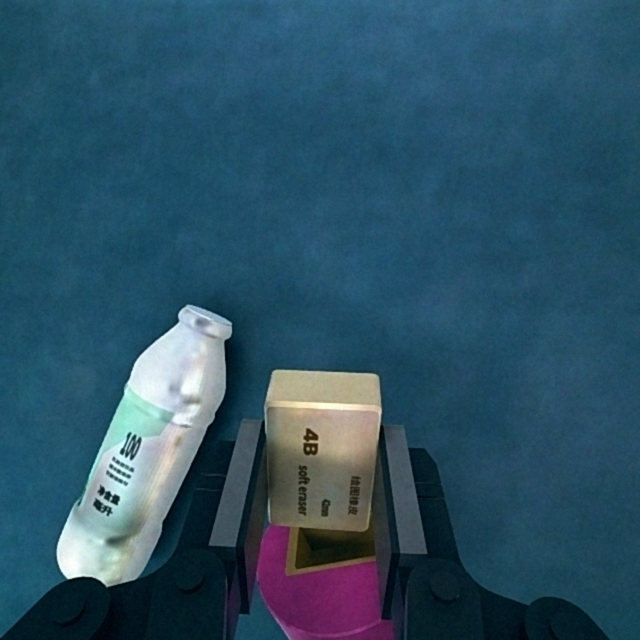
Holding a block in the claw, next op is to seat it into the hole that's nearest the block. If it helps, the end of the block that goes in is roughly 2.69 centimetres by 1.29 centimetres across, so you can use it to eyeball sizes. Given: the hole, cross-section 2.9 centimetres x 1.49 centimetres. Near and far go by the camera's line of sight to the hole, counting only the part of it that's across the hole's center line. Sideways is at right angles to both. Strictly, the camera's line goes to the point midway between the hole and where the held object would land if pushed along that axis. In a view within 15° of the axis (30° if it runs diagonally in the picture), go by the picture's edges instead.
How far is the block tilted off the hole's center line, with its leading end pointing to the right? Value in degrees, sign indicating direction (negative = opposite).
-18

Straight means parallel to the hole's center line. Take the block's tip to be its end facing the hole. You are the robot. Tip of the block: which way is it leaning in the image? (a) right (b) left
b

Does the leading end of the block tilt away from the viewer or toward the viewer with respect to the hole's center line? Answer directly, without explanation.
Away

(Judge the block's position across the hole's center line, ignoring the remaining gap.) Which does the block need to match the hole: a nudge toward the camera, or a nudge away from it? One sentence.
It needs a nudge away from the camera.

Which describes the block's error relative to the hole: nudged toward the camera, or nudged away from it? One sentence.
It's nudged toward the camera.

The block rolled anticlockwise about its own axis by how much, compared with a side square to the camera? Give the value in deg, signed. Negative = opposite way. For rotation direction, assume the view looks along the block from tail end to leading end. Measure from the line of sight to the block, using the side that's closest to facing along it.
-2
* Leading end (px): (319, 511)
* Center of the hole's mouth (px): (341, 539)
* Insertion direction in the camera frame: [0.34, 0.83, 0.45]
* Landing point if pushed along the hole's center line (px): (341, 552)
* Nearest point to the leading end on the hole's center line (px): (320, 498)
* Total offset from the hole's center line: 5 mm
